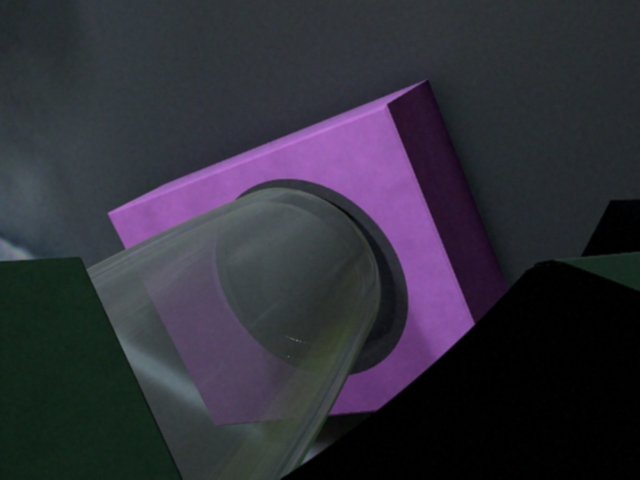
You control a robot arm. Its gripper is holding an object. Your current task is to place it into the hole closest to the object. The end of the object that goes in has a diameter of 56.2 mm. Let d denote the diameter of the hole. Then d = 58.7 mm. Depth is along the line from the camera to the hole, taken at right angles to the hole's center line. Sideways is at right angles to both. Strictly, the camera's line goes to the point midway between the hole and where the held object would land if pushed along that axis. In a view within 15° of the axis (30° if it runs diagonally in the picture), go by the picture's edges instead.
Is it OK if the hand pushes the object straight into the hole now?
Not yet. Shift the object 4 mm toward the bottom of the picture and 4 mm further from the camera. Then guide it straight in.
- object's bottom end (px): (299, 270)
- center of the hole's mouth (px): (305, 282)
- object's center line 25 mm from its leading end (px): (257, 310)
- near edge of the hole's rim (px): (365, 228)
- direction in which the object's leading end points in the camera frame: [0.43, -0.39, 0.81]
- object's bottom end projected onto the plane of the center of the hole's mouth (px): (304, 265)
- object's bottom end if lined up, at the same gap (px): (300, 287)
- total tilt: 2 deg
